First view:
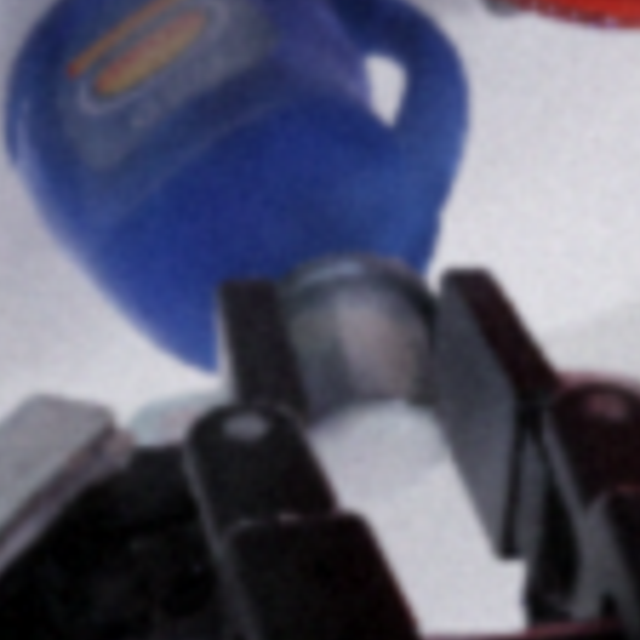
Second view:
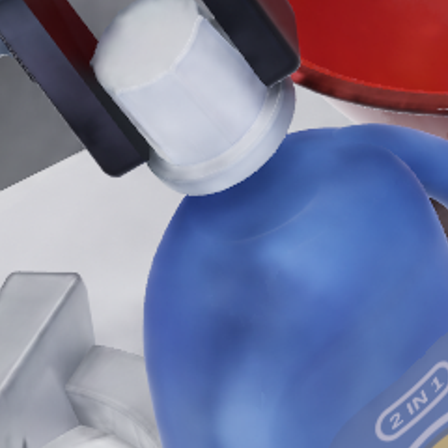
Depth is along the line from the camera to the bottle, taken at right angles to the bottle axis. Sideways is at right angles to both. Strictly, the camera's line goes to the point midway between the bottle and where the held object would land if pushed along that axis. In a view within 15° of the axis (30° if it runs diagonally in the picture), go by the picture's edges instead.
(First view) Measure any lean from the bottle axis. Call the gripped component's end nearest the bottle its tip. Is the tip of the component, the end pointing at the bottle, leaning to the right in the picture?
Yes
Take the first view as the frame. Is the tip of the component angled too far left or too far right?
Too far right
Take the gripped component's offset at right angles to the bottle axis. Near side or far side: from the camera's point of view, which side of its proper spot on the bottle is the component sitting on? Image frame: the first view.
Near side
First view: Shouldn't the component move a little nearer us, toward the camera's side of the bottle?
No
